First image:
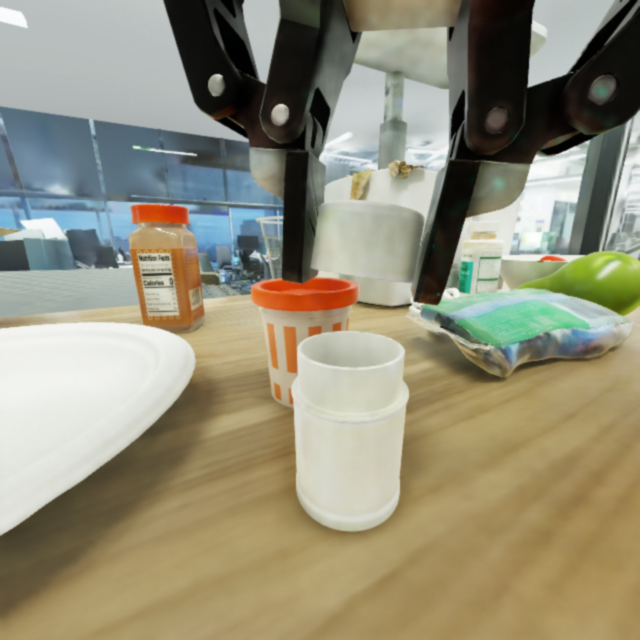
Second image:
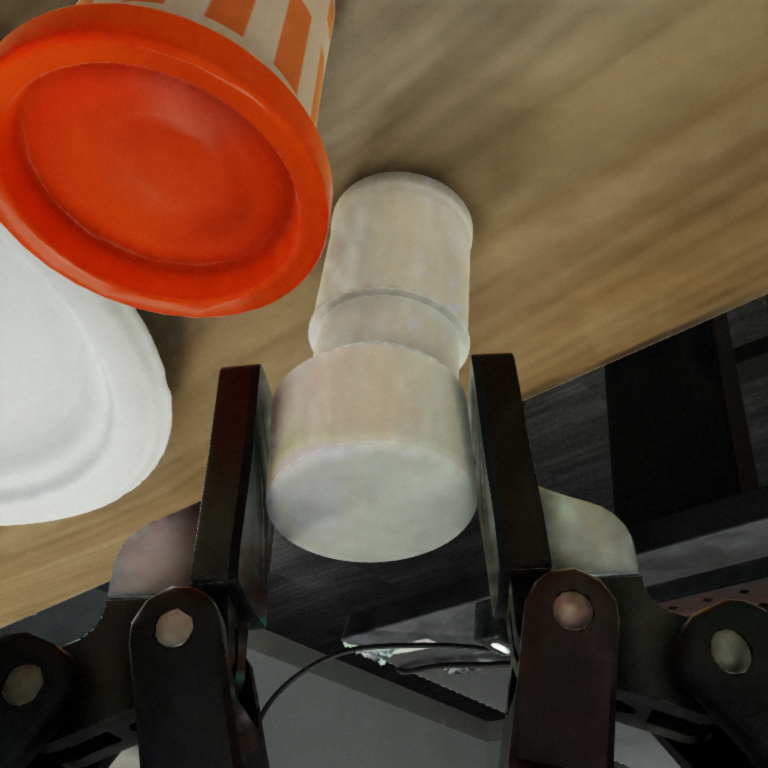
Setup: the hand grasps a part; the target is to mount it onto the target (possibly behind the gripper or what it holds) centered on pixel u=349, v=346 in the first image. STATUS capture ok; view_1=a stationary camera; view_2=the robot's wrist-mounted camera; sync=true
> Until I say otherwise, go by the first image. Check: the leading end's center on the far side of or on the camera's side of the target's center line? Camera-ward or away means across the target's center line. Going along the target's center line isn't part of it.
far side
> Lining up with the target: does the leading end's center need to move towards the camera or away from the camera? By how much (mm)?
towards, 18 mm
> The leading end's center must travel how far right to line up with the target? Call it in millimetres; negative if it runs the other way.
-3
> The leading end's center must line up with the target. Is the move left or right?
left
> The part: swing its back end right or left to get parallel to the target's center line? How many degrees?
left, 8 degrees
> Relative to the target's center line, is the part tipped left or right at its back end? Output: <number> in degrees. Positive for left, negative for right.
-8
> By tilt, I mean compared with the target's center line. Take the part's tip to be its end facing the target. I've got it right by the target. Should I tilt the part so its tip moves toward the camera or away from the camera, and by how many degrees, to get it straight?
Tip away from the camera, 4°
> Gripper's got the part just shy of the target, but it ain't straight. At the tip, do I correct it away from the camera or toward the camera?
Away
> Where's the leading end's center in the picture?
[360, 275]
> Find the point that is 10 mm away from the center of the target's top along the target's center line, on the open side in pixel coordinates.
[350, 311]
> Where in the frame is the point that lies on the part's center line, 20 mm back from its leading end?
[371, 210]
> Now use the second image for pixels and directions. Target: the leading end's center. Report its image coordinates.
[369, 412]
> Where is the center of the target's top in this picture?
[382, 390]
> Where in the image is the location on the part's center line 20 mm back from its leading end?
[371, 513]
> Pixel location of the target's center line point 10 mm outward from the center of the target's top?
[377, 432]
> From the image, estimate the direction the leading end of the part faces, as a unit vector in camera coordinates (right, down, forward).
[-0.03, -0.74, 0.67]
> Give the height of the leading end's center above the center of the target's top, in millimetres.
18 mm
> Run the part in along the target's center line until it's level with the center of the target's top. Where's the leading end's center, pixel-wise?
[381, 331]
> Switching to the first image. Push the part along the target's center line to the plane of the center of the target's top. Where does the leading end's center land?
[359, 328]
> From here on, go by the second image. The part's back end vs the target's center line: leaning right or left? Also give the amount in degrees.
right, 7 degrees
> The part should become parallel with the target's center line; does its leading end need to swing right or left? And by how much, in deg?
right, 7 degrees
